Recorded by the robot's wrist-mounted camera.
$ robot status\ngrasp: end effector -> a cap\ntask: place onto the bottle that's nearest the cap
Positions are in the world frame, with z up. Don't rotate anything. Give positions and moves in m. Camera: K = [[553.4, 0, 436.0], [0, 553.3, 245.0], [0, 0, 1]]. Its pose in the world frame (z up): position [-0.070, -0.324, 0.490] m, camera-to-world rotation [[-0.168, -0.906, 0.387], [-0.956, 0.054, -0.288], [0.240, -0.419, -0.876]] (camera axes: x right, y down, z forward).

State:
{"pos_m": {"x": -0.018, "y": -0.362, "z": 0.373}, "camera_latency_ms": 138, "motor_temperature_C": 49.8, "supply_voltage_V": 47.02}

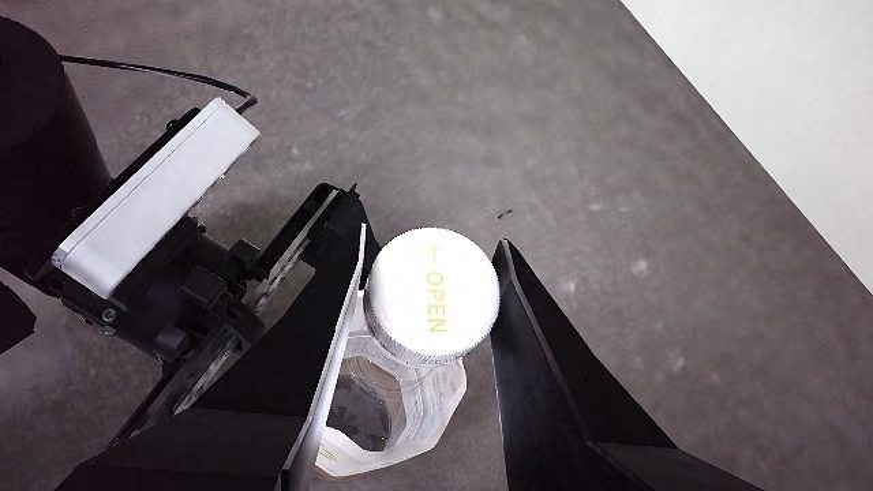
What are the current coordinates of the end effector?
{"x": -0.018, "y": -0.362, "z": 0.373}
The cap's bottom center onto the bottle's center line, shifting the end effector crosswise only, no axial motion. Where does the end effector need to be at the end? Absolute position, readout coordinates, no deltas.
{"x": -0.017, "y": -0.363, "z": 0.373}
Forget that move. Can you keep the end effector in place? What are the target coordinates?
{"x": -0.018, "y": -0.362, "z": 0.373}
